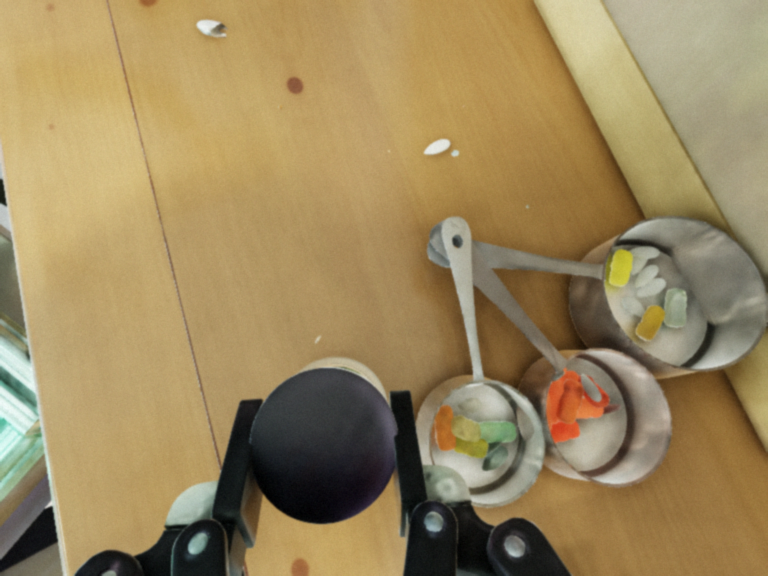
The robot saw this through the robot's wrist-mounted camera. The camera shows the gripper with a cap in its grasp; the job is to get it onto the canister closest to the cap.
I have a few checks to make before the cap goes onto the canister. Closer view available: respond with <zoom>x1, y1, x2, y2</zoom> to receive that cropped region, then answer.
<zoom>220, 286, 510, 576</zoom>
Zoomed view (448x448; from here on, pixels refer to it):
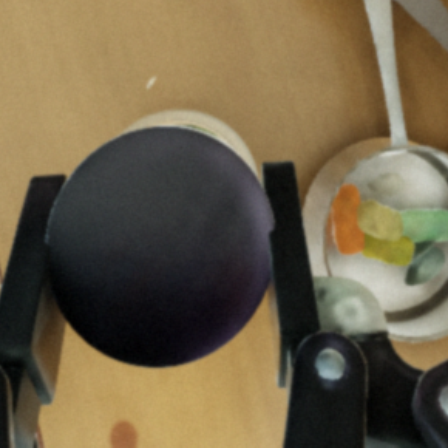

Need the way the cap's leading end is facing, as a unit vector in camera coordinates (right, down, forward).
[-0.05, 0.18, 0.98]

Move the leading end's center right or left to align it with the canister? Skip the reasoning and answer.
right

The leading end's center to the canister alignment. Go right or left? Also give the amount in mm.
1.2 mm right

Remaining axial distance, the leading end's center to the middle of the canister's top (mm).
Hard to tell when looking along the axis: roughly 2 to 18 mm. A look from the side would settle it.

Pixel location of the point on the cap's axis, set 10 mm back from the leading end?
(162, 241)

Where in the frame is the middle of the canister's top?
(175, 194)

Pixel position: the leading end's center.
(166, 232)

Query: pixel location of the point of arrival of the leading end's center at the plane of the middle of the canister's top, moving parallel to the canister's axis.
(169, 226)

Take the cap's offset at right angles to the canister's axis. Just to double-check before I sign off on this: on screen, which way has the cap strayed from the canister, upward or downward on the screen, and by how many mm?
Downward, 7.0 mm

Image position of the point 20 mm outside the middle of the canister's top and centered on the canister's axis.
(172, 198)

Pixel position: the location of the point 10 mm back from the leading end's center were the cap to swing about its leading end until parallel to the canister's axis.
(164, 237)

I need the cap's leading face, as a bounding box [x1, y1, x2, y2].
[59, 125, 271, 346]

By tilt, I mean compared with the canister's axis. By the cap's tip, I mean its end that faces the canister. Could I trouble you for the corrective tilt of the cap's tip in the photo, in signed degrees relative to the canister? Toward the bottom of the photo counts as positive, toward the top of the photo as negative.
+4°

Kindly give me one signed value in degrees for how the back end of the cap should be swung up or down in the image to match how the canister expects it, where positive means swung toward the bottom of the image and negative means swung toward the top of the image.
-4°
